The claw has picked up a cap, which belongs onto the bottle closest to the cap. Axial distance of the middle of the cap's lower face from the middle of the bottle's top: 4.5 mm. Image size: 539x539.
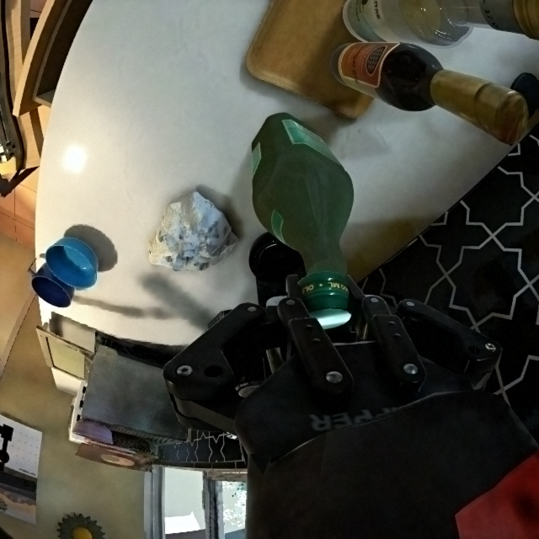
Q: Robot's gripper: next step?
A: Tilt the cap's tail end 6 deg to the right and 8 deg toward the viewer, pivoting on its leading end. Shift the cap 5 mm to the right and 4 mm toward the viewer. Then guide it straight on.
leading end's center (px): (321, 284)
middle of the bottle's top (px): (327, 273)
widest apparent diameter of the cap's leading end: 51 px
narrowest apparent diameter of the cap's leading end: 26 px
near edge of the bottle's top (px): (323, 259)
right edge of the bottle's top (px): (347, 267)
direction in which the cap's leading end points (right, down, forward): [0.00, -0.82, 0.57]
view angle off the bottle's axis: 50 deg
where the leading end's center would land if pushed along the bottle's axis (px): (320, 279)
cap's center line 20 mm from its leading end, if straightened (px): (328, 311)
